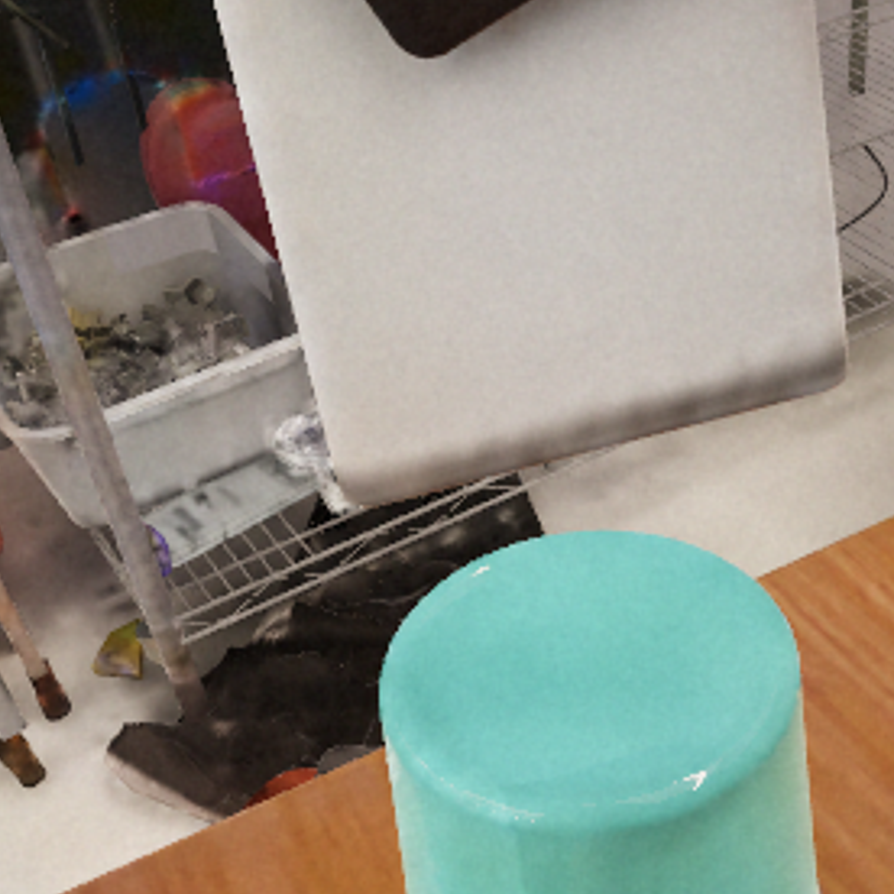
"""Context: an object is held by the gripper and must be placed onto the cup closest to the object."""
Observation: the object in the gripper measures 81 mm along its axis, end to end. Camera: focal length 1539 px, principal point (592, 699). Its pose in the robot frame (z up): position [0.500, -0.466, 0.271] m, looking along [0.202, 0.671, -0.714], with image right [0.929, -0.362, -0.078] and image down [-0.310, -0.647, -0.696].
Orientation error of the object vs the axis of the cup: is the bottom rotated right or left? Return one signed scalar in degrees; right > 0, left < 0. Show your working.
Bottom at (551, 318)
20 mm back along its center line: (502, 52)
If it were straight, that would be at (521, 48)
The difference has a component of 18.8 px left
At about 15.45 px/mm, that's 18.8 / 15.45 = 1.2 mm
Its back end leans asin(1.2 / 20) = 3° that way, so its bottom points right
Final answer: 3
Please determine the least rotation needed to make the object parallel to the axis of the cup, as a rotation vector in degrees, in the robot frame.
[0, 3, 0]
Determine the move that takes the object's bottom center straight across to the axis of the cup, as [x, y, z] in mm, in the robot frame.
[-0.2, 0.2, 0.0]
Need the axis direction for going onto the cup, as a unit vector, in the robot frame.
[0.00, 0.00, -1.00]
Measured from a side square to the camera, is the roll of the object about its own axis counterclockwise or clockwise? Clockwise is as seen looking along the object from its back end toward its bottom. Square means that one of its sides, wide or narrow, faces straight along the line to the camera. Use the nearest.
Counterclockwise
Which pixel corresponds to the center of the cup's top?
(586, 656)
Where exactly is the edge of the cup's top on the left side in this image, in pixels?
(377, 680)
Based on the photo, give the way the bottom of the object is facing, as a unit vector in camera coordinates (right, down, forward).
[0.14, 0.68, 0.72]
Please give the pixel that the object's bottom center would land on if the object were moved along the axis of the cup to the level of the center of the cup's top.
(588, 657)
